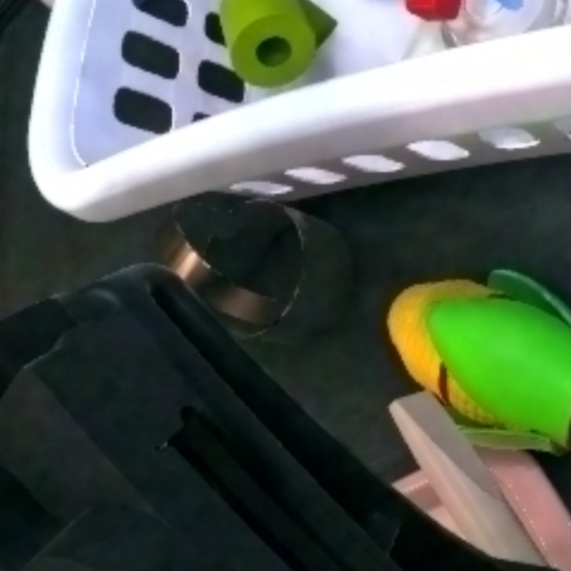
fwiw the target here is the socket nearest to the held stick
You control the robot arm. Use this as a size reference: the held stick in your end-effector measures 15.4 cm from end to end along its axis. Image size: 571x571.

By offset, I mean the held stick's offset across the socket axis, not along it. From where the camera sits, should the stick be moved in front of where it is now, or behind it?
in front
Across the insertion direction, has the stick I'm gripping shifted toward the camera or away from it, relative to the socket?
It has shifted away from the camera.
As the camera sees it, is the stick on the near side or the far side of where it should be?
the far side
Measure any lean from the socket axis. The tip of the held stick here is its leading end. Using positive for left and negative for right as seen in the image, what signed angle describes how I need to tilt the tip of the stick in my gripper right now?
-10°
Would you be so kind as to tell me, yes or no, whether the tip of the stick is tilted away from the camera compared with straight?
No
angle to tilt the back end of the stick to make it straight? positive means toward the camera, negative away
+18°
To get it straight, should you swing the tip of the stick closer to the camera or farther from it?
farther
